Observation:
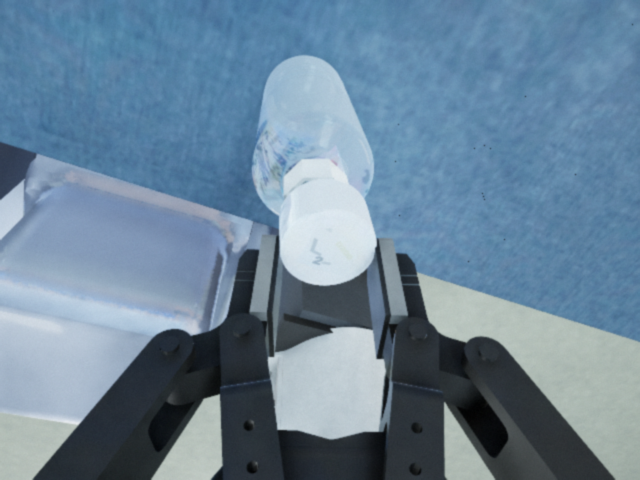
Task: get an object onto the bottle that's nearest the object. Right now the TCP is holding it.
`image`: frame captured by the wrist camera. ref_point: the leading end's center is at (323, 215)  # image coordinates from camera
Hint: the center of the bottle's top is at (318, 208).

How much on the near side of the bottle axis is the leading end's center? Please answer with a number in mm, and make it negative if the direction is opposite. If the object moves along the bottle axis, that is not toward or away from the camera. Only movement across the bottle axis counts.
-1
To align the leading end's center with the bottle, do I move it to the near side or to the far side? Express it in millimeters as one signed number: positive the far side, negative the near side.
-1
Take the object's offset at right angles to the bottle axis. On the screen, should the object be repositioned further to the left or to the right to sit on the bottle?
It should be repositioned further to the left.
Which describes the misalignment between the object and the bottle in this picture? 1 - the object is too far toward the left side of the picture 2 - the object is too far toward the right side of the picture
2
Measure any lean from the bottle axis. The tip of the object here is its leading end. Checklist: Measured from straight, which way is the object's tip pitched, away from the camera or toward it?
The tip is pitched 5° toward the camera.
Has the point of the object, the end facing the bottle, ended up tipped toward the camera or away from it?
Toward the camera
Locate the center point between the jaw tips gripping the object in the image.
(326, 266)
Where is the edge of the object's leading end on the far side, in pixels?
(327, 249)
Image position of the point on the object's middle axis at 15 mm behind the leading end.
(327, 240)
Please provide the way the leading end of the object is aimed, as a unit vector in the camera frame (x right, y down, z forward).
[-0.08, -0.62, 0.78]
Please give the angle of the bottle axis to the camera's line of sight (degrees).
29
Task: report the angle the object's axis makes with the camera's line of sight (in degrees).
36
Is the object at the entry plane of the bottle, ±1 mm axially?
no
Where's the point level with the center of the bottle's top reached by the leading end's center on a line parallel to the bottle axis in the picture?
(322, 208)
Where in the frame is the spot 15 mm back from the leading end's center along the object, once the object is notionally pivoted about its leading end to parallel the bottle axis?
(326, 237)
